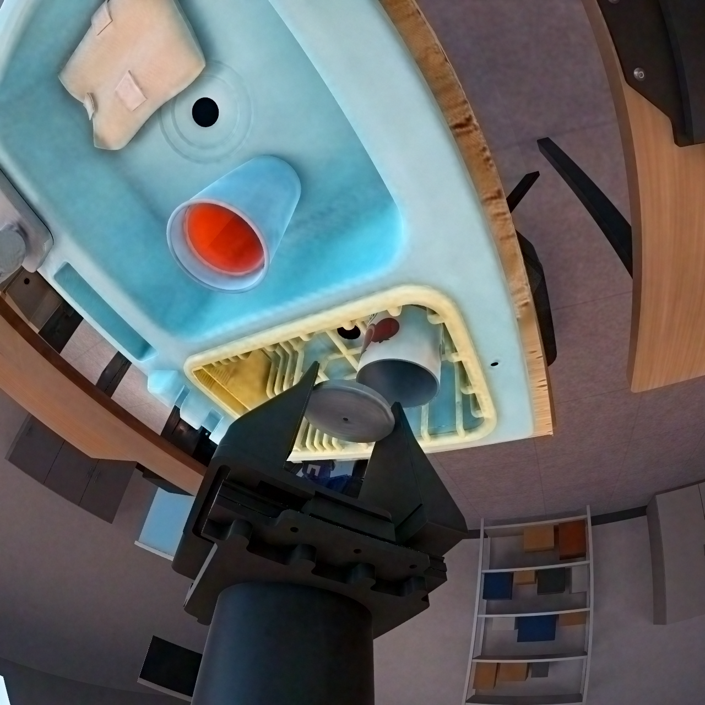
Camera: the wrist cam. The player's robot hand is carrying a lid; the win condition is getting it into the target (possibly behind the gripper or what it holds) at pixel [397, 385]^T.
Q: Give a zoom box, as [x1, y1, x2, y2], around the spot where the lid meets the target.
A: [260, 260, 500, 500]
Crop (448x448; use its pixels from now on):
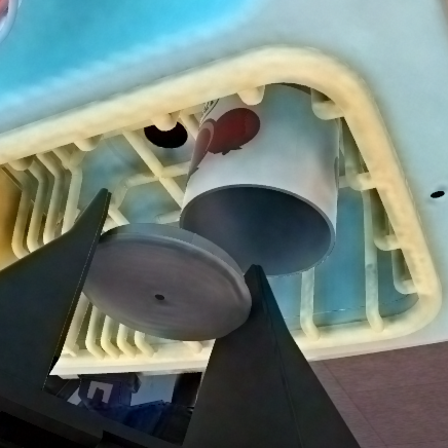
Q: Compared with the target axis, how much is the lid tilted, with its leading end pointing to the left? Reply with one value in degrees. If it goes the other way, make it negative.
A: -3.3
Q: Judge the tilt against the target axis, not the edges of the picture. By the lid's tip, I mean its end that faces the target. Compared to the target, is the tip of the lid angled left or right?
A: Right.
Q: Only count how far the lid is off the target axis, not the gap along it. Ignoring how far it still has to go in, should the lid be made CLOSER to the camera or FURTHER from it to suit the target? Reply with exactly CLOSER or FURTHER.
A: FURTHER
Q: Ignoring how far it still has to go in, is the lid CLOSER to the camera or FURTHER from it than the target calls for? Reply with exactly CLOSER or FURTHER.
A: CLOSER
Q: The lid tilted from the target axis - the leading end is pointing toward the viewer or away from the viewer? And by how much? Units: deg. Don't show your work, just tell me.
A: 2.2° away
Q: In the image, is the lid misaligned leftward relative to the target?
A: Yes
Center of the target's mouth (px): (256, 234)
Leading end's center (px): (167, 273)
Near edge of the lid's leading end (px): (171, 225)
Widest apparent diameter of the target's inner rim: 149 px
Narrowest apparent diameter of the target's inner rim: 88 px
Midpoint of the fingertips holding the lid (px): (177, 246)
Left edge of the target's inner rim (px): (182, 221)
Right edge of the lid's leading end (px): (244, 290)
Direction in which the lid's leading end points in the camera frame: [0.23, -0.71, 0.66]
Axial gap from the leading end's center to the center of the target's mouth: 19.5 mm
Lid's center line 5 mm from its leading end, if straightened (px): (163, 289)
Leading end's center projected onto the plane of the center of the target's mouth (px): (179, 214)
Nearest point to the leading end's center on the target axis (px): (248, 293)
